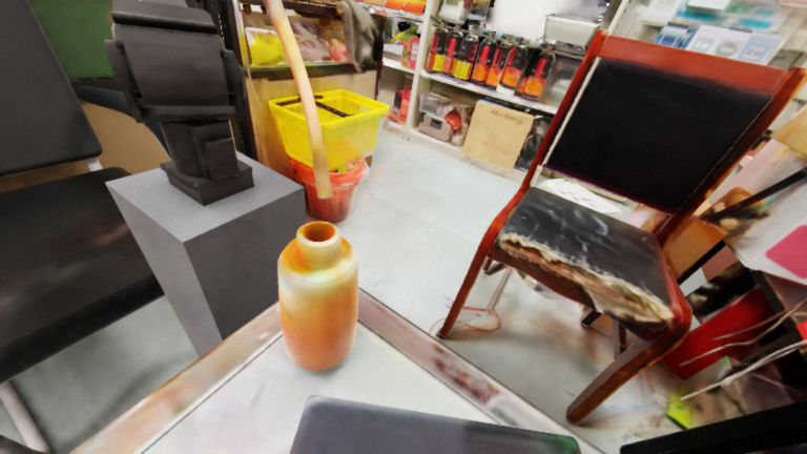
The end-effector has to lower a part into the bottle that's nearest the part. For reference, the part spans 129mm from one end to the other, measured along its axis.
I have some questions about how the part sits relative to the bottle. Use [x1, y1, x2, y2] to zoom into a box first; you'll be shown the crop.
[250, 140, 380, 270]
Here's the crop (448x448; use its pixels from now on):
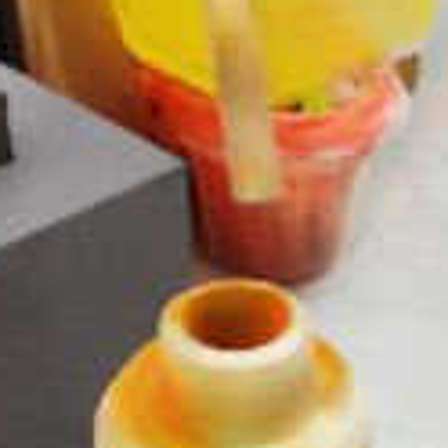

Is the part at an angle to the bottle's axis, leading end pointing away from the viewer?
no

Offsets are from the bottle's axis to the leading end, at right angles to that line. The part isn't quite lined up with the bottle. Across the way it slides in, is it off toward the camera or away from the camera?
away

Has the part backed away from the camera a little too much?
Yes

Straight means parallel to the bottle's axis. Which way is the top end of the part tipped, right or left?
It's tipped left.
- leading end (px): [261, 202]
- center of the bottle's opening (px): [236, 318]
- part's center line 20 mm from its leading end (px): [221, 54]
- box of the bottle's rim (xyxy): [182, 287, 289, 351]
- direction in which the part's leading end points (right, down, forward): [0.17, 0.93, 0.34]
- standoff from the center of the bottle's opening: 18 mm
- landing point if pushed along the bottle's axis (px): [261, 301]
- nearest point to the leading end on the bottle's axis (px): [234, 217]
